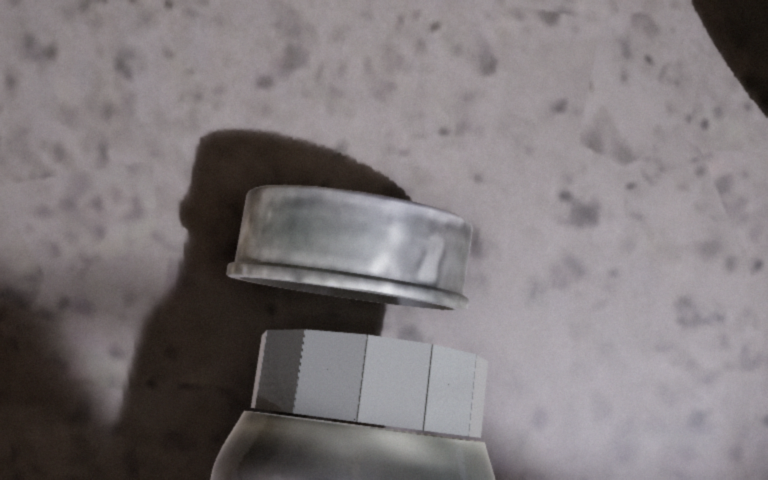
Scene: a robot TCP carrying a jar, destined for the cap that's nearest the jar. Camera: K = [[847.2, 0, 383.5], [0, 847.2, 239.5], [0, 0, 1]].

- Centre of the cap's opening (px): (347, 292)
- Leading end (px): (373, 348)
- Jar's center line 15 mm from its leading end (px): (362, 442)
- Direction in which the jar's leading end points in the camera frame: [0.12, -0.97, 0.22]
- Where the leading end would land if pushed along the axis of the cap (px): (381, 293)
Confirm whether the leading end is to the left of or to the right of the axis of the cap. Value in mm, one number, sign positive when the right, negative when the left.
6
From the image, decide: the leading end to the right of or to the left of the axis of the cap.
Right
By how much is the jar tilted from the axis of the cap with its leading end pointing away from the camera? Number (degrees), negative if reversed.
6
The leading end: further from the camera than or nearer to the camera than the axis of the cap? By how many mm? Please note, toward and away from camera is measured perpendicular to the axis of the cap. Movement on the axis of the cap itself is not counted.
Unclear from this view: probably between 19 mm nearer and 6 mm nearer. I'd look again from closer, or from another side.
